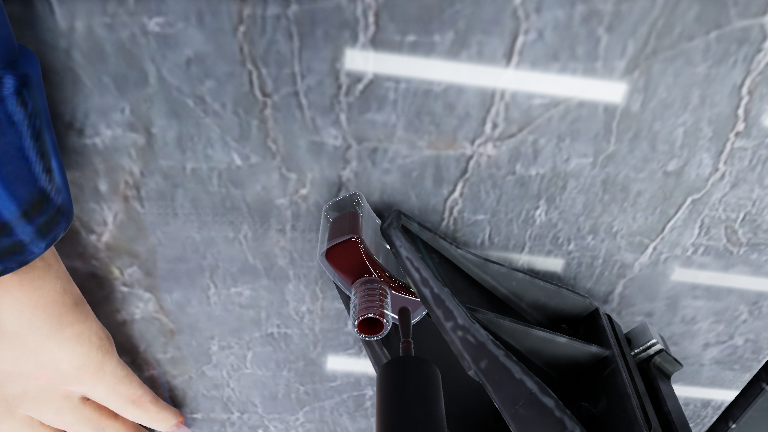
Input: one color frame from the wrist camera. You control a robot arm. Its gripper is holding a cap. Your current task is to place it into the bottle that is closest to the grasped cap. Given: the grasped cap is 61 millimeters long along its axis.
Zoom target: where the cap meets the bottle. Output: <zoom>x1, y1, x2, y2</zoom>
<zoom>330, 240, 510, 420</zoom>
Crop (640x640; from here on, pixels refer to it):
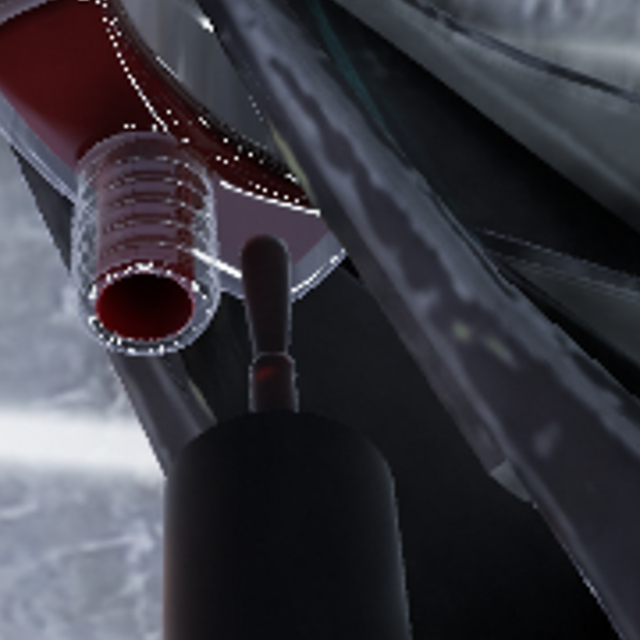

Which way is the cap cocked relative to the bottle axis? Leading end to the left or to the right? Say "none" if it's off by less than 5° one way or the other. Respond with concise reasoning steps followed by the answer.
Leading end at (263, 248)
30 mm back along its center line: (278, 553)
If it were straight, that would be at (274, 586)
The difference has a component of 3.3 px to the right
At about 15.7 px/mm, that's 3.3 / 15.7 = 0.2 mm
Its back end leans asin(0.2 / 30) = 0° that way
Answer: none

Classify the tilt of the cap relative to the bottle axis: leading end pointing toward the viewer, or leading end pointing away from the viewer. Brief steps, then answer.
Leading end at (263, 248)
30 mm back along its center line: (278, 553)
If it were straight, that would be at (274, 586)
The difference has a component of 30.6 px toward the viewer
At about 9.7 px/mm, that's 30.6 / 9.7 = 3.2 mm
Its back end leans asin(3.2 / 30) = 6° that way, so its leading end points away from the viewer
Answer: Away

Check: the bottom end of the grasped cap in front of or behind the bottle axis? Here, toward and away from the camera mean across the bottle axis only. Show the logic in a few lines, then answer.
Leading end at (263, 248), bottle at (144, 308)
Gap along the axis ≈ 0.8 mm
Pushed straight in, it lands at (263, 240)
Its miss has a component of 67.9 px toward the viewer
Scale that way ≈ 9.07 px/mm
Offset = 67.9 / 9.07 = 7.5 mm
Answer: In front
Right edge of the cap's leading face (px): (289, 248)
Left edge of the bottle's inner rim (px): (97, 308)
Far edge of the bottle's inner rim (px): (145, 340)
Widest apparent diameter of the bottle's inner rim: 93 px
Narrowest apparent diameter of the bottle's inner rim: 64 px
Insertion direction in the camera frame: [0.01, -0.59, 0.81]
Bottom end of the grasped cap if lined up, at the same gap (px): (144, 316)
